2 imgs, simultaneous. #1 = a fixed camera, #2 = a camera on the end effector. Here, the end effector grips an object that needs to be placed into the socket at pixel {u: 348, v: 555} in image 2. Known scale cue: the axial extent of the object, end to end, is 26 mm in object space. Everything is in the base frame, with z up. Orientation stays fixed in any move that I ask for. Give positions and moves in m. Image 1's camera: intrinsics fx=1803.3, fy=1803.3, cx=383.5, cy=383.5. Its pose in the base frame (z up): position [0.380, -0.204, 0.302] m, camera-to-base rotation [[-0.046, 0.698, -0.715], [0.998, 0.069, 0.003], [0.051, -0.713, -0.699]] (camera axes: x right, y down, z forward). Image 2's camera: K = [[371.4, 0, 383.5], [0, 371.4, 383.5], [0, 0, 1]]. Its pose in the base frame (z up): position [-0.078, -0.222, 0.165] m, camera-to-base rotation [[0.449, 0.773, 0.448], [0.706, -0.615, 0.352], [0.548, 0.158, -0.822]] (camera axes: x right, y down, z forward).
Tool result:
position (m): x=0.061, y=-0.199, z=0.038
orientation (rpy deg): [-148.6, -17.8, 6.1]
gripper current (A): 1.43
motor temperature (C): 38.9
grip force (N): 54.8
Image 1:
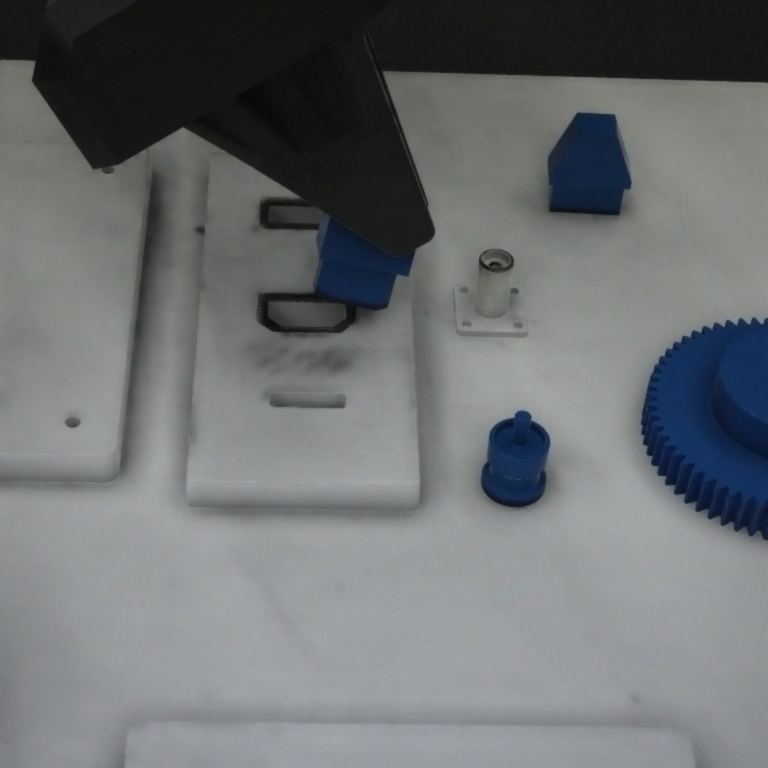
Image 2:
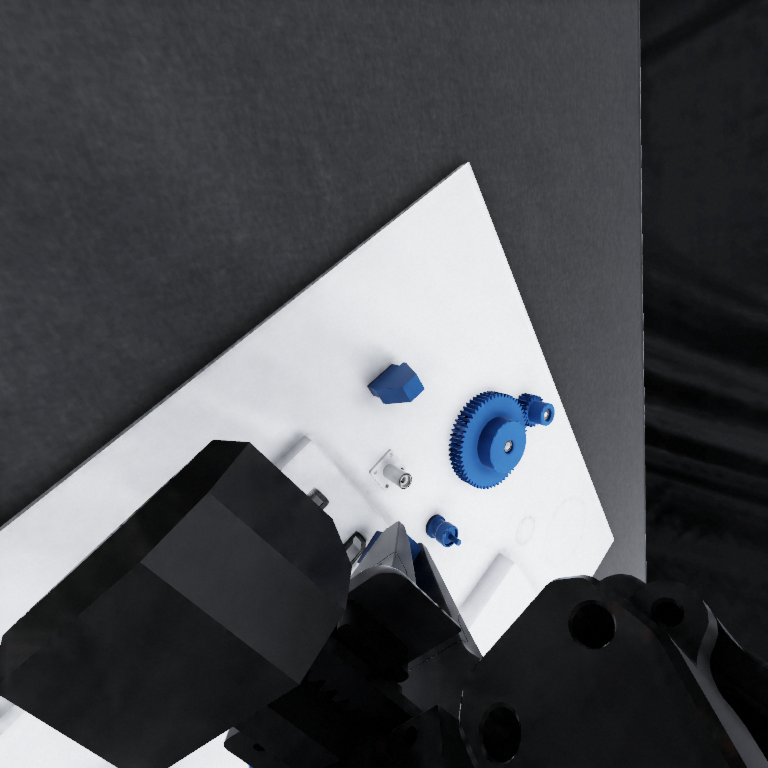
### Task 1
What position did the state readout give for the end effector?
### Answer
x=0.061, y=-0.199, z=0.038
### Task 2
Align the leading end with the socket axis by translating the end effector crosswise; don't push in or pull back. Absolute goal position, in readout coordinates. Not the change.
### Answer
x=0.059, y=-0.209, z=0.038
